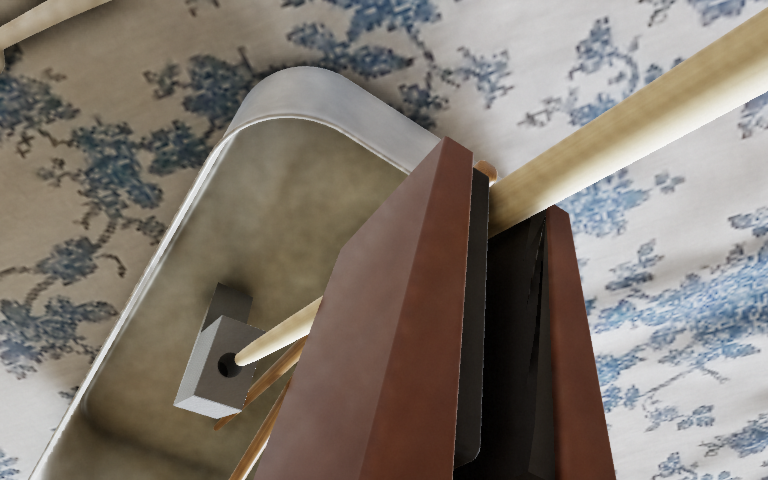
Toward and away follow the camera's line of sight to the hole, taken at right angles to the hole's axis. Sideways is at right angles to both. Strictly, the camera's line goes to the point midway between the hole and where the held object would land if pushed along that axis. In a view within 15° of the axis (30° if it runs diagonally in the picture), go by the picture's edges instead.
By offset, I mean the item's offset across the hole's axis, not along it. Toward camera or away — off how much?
3 mm toward the camera.
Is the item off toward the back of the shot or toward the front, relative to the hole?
Toward the front
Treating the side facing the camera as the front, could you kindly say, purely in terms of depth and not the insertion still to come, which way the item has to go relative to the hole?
Toward the back
